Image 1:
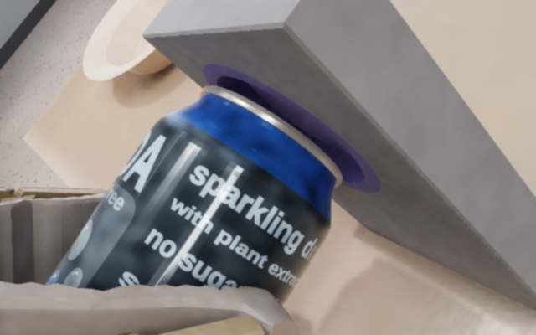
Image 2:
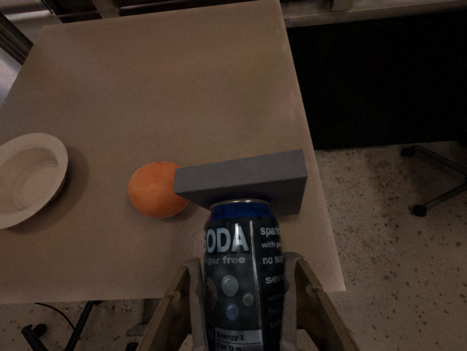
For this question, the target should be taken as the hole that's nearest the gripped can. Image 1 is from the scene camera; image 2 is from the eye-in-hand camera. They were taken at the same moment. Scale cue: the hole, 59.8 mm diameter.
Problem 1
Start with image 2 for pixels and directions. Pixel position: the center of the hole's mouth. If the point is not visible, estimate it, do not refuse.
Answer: (240,202)

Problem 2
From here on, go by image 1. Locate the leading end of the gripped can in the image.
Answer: (273,134)

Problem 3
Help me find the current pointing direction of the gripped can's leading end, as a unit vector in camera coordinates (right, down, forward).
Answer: [0.55, -0.83, 0.13]

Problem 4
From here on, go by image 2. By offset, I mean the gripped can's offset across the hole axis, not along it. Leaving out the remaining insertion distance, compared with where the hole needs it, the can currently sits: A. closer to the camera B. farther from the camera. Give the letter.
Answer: A

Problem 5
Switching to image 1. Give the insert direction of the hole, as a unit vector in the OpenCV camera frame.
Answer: [0.57, -0.81, 0.13]

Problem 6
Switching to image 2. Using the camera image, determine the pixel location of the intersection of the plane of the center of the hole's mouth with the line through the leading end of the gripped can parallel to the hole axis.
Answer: (239,201)

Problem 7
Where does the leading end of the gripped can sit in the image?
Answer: (239,205)

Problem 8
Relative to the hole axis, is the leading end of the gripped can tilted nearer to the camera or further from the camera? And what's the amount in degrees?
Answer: 0.8 deg nearer

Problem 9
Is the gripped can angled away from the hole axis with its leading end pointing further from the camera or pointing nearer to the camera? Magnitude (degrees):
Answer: 0.8 deg nearer

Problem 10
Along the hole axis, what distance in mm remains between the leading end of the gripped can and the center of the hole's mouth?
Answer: 4 mm

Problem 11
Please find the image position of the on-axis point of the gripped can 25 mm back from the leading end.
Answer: (241,234)

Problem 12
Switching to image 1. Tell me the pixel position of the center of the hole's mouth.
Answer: (289,132)

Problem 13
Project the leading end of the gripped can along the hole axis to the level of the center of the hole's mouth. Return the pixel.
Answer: (280,124)

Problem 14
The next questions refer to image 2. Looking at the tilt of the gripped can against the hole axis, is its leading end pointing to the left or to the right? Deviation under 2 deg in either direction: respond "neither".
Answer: neither

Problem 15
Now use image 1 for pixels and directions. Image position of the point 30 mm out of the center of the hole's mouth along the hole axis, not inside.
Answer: (238,205)

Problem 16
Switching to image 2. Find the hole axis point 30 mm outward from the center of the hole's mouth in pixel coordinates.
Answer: (241,235)

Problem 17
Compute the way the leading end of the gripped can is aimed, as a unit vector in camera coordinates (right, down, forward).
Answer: [-0.05, -0.93, 0.36]

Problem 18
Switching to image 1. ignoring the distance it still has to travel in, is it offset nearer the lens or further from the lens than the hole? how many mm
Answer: nearer the lens, 3 mm

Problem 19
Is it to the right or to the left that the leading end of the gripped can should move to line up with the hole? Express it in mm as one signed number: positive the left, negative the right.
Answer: -4

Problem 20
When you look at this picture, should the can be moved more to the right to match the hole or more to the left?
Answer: right
